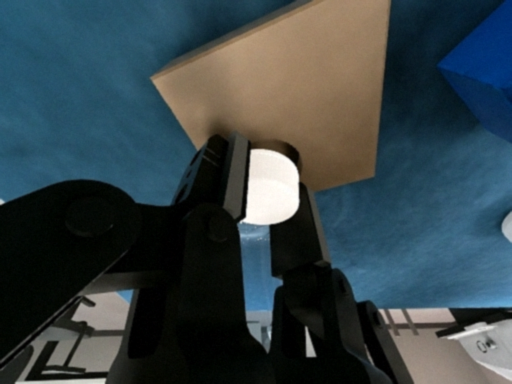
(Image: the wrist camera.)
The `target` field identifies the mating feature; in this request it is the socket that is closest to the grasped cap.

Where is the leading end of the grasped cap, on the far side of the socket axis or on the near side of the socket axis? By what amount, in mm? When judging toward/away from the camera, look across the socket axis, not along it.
3.4 mm to the near side
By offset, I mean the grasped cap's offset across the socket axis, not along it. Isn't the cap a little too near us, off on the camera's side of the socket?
Yes
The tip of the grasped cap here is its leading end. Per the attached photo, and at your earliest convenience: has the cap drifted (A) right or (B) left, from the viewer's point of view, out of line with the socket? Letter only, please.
B
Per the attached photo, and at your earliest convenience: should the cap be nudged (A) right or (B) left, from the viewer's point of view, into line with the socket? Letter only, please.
A
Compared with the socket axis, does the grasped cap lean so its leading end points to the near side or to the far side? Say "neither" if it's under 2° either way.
Near side
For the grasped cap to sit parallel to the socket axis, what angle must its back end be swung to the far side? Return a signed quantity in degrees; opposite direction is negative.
-7
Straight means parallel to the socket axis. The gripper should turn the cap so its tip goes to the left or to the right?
So the tip goes to the left.
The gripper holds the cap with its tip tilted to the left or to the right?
The tip is tilted to the right.
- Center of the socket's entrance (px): (267, 170)
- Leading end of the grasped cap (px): (261, 178)
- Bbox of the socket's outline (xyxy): [233, 139, 302, 194]
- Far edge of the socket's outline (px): (269, 194)
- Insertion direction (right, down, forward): [-0.03, -0.70, 0.72]
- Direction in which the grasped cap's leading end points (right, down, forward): [0.08, -0.78, 0.62]
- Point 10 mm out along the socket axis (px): (269, 184)
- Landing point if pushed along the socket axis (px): (260, 165)
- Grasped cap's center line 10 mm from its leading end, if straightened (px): (262, 194)
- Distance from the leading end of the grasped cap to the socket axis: 4.8 mm
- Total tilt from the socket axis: 10°
